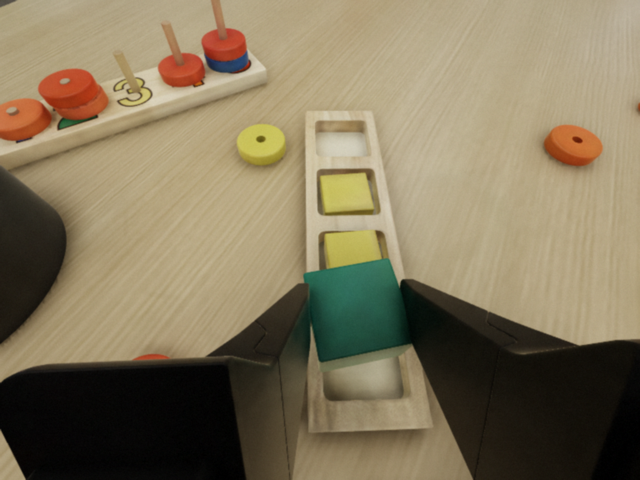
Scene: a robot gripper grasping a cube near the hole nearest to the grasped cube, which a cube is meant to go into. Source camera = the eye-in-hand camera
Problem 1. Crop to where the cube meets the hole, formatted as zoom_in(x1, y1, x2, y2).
zoom_in(230, 240, 440, 450)
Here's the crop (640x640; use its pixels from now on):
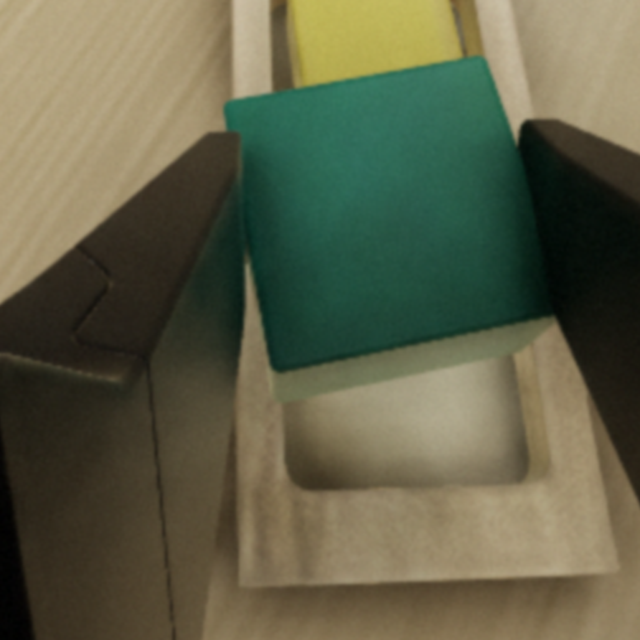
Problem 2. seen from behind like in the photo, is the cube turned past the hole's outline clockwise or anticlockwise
anticlockwise
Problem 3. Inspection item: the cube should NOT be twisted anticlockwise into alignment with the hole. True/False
True
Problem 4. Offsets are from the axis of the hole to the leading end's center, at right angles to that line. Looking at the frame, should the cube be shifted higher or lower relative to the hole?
Lower
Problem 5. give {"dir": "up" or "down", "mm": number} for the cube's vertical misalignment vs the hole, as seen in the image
{"dir": "up", "mm": 7.1}
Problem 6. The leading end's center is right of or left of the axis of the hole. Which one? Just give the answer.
Left
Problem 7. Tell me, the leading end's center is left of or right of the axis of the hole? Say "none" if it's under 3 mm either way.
Left
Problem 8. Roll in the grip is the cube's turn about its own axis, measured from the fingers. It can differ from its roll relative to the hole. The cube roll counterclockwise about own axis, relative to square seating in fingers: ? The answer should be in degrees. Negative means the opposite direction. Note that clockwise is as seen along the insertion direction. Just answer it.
9
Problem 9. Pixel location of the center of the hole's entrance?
(406,346)
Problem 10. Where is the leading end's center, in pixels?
(370,257)
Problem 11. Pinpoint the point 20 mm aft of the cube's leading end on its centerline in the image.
(384,210)
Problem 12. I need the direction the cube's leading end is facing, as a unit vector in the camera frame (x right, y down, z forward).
[0.00, 0.52, 0.86]
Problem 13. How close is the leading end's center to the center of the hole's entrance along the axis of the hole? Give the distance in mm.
Can't tell exactly when looking along the axis: about 22 to 39 mm. A side view would settle it.
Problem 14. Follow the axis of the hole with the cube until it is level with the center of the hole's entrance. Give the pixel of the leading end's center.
(353,299)
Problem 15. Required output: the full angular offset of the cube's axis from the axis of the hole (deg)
1°
